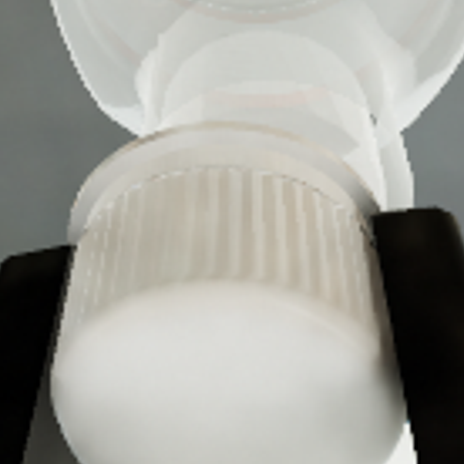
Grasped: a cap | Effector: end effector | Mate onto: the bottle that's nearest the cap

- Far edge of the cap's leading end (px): [227, 349]
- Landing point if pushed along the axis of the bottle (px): [228, 186]
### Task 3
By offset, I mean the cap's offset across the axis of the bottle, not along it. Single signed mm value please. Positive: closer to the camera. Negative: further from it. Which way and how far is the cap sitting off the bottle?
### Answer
2
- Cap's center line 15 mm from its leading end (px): [225, 405]
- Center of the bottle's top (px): [266, 204]
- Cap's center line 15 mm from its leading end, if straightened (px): [221, 395]
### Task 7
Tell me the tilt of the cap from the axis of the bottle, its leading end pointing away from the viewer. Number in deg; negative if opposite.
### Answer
-4
